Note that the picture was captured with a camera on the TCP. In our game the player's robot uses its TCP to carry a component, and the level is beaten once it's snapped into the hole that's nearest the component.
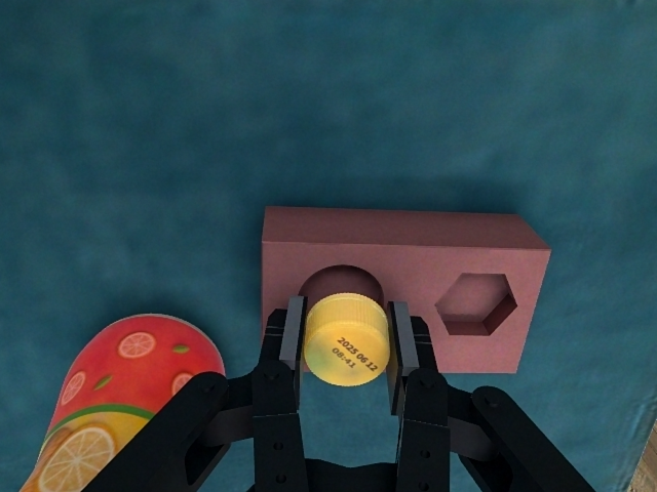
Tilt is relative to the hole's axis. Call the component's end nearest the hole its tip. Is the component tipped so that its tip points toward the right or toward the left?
Its tip points toward the right.

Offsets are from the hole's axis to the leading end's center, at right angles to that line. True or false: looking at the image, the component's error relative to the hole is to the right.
True

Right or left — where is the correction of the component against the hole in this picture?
Left

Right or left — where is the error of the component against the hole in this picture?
Right

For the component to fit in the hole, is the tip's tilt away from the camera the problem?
No

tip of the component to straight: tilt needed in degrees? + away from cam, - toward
+3°

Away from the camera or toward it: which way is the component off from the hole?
away

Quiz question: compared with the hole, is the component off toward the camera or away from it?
Away from it

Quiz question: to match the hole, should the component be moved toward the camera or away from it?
Toward it
